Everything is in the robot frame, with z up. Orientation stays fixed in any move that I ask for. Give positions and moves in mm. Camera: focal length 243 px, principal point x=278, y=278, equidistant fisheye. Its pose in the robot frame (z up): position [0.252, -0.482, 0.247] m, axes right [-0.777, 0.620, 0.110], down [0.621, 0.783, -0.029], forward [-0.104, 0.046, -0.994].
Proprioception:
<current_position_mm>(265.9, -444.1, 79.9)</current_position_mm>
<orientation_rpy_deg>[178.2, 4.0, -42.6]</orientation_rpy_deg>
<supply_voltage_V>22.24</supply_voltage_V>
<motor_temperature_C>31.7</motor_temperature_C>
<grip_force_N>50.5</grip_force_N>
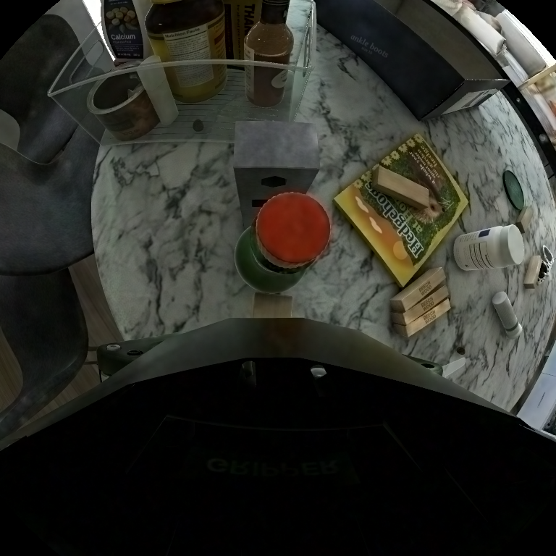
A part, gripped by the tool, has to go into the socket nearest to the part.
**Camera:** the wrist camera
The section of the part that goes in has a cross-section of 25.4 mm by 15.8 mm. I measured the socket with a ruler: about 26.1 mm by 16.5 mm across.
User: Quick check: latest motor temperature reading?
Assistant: 31.7 C
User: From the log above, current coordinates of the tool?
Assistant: (265.9, -444.1, 79.9)
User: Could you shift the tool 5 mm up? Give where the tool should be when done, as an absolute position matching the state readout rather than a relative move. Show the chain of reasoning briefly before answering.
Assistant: Now at (265.9, -444.1, 79.9)
Move by (0.0, 0.0, 5.0)
x: 265.9 + 0.0 = 265.9
y: -444.1 + 0.0 = -444.1
z: 79.9 + 5.0 = 84.9
Final answer: (265.9, -444.1, 84.9)
